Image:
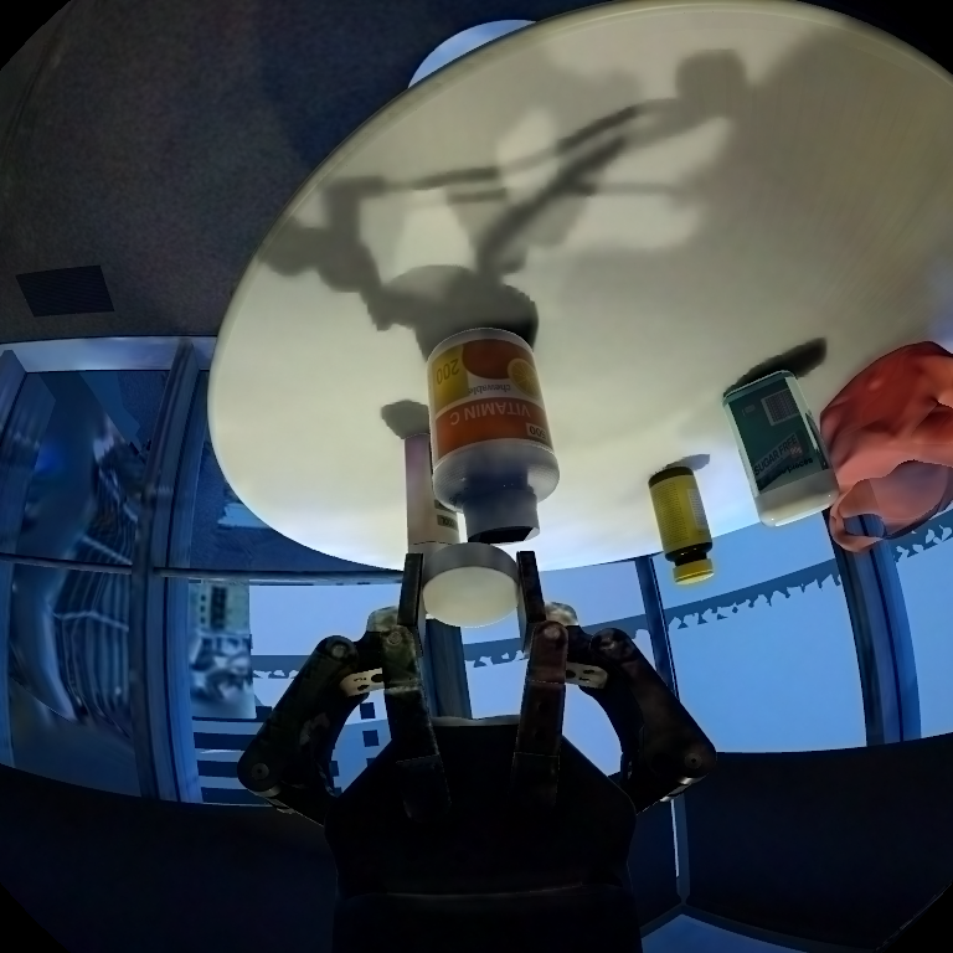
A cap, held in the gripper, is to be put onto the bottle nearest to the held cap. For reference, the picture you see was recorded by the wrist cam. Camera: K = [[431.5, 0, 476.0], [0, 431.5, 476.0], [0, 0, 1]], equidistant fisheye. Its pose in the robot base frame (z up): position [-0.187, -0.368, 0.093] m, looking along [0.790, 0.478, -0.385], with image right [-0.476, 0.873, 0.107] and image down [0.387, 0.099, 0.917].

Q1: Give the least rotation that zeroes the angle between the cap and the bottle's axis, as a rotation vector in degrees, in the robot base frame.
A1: [-18, 27, 0]
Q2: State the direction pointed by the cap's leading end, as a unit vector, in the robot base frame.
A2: [0.44, 0.30, -0.85]
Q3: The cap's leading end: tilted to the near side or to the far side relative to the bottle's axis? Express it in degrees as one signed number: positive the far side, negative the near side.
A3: +32
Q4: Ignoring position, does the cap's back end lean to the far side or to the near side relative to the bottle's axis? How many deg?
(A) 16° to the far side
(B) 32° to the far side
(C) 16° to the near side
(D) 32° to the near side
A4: D
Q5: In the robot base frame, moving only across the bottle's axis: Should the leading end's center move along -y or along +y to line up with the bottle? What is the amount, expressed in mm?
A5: +y, 14.1 mm
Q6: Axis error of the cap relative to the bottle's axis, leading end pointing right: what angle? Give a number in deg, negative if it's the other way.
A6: +2
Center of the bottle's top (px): (503, 537)
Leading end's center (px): (470, 576)
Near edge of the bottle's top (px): (504, 527)
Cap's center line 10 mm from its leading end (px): (470, 595)
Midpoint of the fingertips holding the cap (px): (469, 567)
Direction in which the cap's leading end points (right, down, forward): [-0.04, -0.57, 0.82]
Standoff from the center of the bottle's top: 15.3 mm
